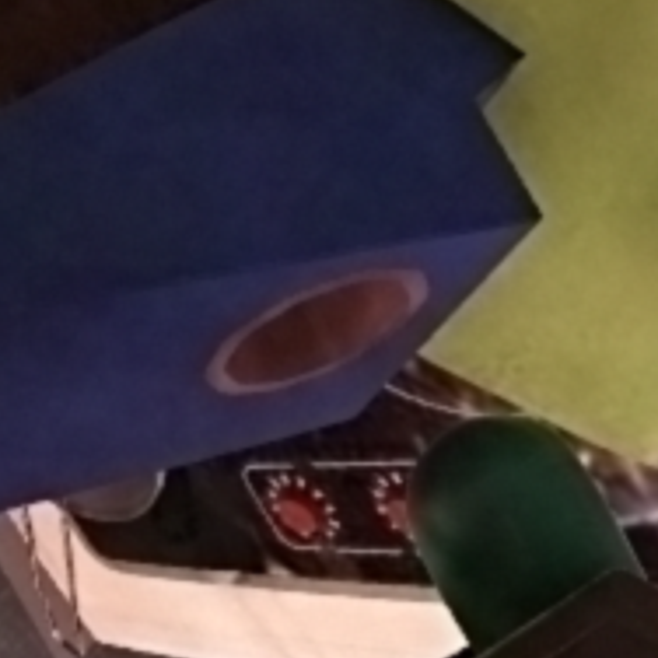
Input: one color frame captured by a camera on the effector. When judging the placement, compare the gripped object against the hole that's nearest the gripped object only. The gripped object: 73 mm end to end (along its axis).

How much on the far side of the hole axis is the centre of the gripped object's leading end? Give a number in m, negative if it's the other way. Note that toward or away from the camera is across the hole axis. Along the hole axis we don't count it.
0.0134

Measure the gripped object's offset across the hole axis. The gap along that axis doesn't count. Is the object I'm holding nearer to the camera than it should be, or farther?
It's farther than it should be.

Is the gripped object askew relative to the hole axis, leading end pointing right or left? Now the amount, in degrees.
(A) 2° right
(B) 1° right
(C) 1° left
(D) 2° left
D

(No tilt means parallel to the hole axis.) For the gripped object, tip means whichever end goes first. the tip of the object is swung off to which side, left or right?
left

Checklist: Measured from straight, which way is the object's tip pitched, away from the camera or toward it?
The tip is pitched 3° toward the camera.

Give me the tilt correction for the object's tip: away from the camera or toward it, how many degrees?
Away from the camera, 3°

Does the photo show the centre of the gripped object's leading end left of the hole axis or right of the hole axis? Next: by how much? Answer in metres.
right, 0.0112 m

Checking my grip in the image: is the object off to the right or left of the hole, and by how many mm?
Right, 11.2 mm

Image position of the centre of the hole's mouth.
[318, 335]

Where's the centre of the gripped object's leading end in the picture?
[454, 426]

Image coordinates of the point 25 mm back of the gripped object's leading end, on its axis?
[539, 581]

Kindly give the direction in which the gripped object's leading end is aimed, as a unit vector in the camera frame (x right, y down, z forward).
[-0.46, -0.83, 0.32]

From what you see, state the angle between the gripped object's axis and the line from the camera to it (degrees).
81°

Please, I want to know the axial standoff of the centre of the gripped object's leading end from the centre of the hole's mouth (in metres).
0.0165 m

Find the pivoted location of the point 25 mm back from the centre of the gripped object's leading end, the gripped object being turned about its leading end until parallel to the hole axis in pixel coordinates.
[534, 584]

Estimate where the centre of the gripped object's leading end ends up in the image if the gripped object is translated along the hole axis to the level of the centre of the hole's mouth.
[404, 327]

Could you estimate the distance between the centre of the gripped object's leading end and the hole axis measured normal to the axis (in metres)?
0.0175 m
